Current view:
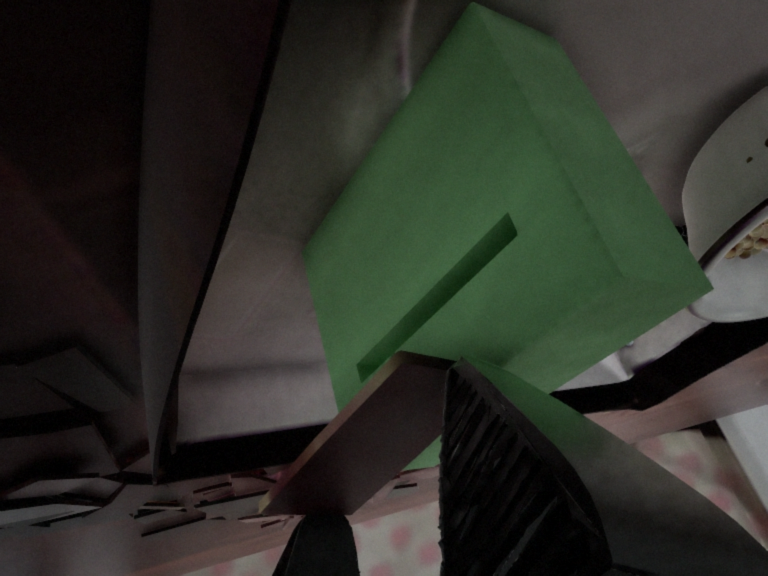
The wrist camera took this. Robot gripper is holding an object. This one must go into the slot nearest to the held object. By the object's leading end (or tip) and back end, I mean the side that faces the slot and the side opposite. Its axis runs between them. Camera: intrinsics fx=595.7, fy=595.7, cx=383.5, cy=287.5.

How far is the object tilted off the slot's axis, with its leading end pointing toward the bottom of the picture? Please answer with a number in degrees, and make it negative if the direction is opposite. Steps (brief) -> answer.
Leading end at [416, 452]
20 mm back along its center line: [334, 445]
If it were straight, that would be at [334, 460]
The difference has a component of 14.9 px toward the top of the picture
At about 5.24 px/mm, that's 14.9 / 5.24 = 2.8 mm
Its back end leans asin(2.8 / 20) = 8° that way, so its leading end points toward the bottom of the picture
Answer: 8
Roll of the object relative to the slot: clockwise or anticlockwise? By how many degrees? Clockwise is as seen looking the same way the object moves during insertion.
anticlockwise, 7°
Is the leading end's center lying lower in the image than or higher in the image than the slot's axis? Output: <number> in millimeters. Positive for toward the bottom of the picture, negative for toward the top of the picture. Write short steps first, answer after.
Leading end at [416, 452], slot at [423, 310]
Gap along the axis ≈ 1.7 mm
Pushed straight in, it lands at [422, 452]
Its miss has a component of 141.5 px toward the bottom of the picture
Scale that way ≈ 4.62 px/mm
Offset = 141.5 / 4.62 = 30.6 mm
Answer: 30.6
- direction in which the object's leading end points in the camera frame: [0.83, 0.21, 0.52]
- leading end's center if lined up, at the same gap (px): [417, 310]
